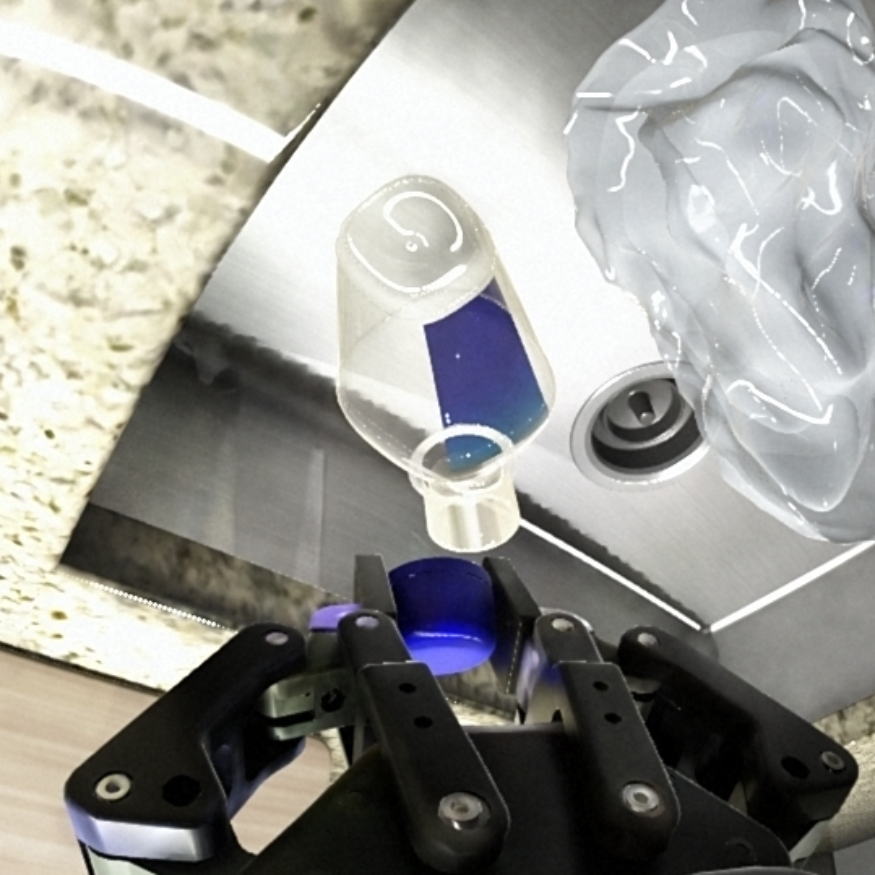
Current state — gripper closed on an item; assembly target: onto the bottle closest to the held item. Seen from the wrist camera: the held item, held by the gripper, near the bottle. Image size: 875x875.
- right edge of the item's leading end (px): x=490, y=580
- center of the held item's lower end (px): x=434, y=587
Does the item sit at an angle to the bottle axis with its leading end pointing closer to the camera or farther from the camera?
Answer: closer
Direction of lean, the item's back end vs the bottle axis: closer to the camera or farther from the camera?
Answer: farther
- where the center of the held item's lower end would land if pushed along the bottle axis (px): x=429, y=541
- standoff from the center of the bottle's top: 15.2 mm
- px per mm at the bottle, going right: 3.7
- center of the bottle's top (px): x=474, y=523
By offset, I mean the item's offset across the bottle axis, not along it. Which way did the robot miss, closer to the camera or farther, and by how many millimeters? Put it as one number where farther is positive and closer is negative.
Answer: +5.1 mm
